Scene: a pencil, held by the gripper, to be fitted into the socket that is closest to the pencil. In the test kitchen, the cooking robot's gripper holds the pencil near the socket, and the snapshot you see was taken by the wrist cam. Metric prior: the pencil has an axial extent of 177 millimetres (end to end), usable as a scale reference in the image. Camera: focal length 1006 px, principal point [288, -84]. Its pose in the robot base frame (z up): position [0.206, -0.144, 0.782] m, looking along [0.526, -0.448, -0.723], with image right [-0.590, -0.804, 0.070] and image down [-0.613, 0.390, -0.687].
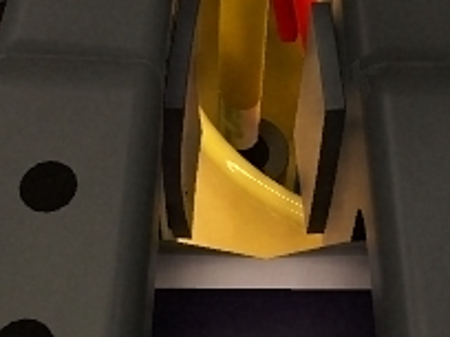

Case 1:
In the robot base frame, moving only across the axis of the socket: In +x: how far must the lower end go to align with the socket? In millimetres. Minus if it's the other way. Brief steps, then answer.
Move right ≈ 2.4 mm, along [-0.62, -0.79, 0.00]
Move away from the camera ≈ 3.2 mm, along [0.79, -0.62, 0.00]
x: 2.4 × -0.62 + 3.2 × 0.79 = 1.0 mm
Final answer: 1.0
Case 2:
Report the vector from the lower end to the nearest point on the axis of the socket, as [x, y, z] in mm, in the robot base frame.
[1.1, -3.8, 0.0]
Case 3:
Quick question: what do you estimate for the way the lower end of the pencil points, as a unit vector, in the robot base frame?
[0.00, -0.01, -1.00]
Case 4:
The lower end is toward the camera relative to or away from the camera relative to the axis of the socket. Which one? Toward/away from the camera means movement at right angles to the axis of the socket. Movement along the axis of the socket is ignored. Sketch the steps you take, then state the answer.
Lower end at [238, 132], socket at [248, 150]
Gap along the axis ≈ 11.6 mm
Pushed straight in, it lands at [236, 163]
Its miss has a component of 14.1 px toward the camera
Scale that way ≈ 4.43 px/mm
Offset = 14.1 / 4.43 = 3.2 mm
Final answer: toward
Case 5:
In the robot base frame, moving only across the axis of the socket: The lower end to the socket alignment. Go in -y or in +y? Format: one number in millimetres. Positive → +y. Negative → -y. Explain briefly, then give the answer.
Move right ≈ 2.4 mm, along [-0.62, -0.79, 0.00]
Move away from the camera ≈ 3.2 mm, along [0.79, -0.62, 0.00]
y: 2.4 × -0.79 + 3.2 × -0.62 = -3.9 mm
Final answer: -3.9
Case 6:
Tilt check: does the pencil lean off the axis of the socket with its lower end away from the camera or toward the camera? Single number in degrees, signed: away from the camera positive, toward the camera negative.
1
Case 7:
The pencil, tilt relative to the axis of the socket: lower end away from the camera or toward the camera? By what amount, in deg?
away, 1 degree
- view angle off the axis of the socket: 30 degrees
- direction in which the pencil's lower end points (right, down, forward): [-0.06, 0.68, 0.73]
